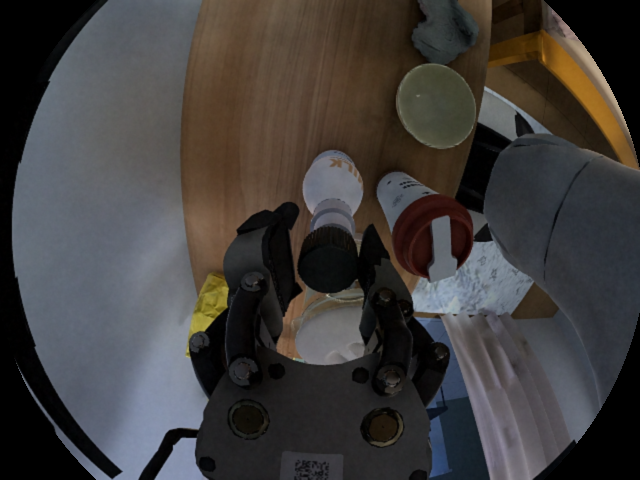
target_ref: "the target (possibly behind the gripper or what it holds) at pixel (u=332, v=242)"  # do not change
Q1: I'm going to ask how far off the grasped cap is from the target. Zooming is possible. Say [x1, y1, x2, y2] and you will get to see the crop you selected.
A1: [280, 200, 380, 300]
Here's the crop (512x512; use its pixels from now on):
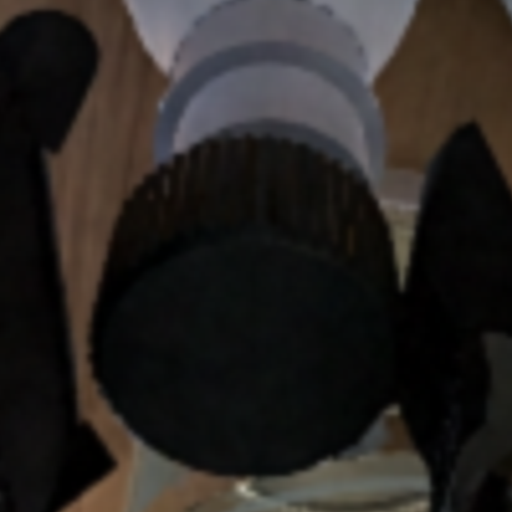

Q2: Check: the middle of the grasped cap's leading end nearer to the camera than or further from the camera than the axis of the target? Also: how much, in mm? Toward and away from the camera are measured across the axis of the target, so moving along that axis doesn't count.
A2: 3.0 mm nearer

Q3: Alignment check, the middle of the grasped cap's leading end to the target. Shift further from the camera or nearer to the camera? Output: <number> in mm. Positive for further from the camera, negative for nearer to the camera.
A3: 3.0

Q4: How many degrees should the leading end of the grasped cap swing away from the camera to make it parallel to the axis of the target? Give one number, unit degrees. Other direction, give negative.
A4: 0

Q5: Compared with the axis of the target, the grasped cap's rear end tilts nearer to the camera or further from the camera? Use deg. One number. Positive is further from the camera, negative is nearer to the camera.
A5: 0

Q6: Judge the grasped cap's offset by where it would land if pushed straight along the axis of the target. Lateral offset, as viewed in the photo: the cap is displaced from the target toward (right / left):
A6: Left
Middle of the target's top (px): (269,215)
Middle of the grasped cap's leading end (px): (251,262)
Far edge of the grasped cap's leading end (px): (249,376)
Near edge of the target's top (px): (271,118)
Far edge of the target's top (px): (266,303)
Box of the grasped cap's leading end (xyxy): [110, 133, 394, 376]
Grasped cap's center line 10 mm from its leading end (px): (250,313)
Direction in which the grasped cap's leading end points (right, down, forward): [0.05, -0.48, 0.87]
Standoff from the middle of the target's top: 15.8 mm
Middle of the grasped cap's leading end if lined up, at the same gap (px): (268,285)
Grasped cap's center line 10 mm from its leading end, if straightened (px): (250,313)
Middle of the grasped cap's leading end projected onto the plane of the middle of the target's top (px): (254,193)
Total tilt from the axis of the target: 0 degrees
